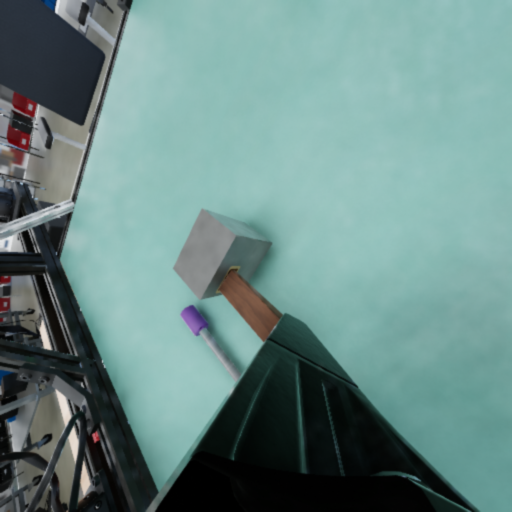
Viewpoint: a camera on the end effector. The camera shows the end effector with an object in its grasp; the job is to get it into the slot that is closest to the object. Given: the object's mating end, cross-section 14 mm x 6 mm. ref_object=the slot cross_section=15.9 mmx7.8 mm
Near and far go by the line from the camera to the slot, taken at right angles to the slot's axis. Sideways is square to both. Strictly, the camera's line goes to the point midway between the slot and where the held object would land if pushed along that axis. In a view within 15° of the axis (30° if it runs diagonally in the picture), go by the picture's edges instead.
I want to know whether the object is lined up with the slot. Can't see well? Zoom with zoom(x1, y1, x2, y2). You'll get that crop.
zoom(180, 250, 300, 370)
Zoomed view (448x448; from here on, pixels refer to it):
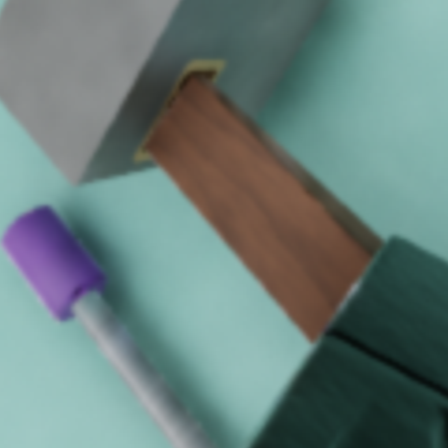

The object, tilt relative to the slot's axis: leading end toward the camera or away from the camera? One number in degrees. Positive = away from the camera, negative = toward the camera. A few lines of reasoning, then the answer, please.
If it were straight, the object would be seen about 63° from end-on
It's seen about 62° from end-on
Its rear end leans 63 - 62 = 1° toward the camera, so its leading end points away from the camera
Final answer: +1

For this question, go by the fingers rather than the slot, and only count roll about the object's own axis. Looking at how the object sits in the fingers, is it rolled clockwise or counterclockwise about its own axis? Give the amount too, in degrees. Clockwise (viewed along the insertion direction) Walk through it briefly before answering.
Across its leading end, its midline runs from (148, 146) to (198, 73)
Square in the fingers, that would run from (153, 146) to (193, 73)
So it's rolled about 10° clockwise
Final answer: clockwise, 10°

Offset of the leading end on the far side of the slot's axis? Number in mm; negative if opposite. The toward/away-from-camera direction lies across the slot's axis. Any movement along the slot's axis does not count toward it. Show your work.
Leading end at (172, 110), slot at (179, 110)
Gap along the axis ≈ 1.8 mm
Pushed straight in, it lands at (165, 103)
Its miss has a component of 15.6 px toward the camera
Scale that way ≈ 3.0 px/mm
Offset = 15.6 / 3.0 = 5.2 mm
Final answer: -5.2

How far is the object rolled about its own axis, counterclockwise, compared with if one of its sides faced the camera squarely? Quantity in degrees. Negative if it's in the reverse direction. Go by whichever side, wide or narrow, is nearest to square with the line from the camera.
+24
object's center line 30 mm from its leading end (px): (314, 255)
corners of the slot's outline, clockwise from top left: (188, 70), (218, 69), (172, 146), (140, 152)
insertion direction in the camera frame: [-0.70, -0.57, 0.43]
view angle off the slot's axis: 63°
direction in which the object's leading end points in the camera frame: [-0.69, -0.57, 0.45]
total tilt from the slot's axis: 1°
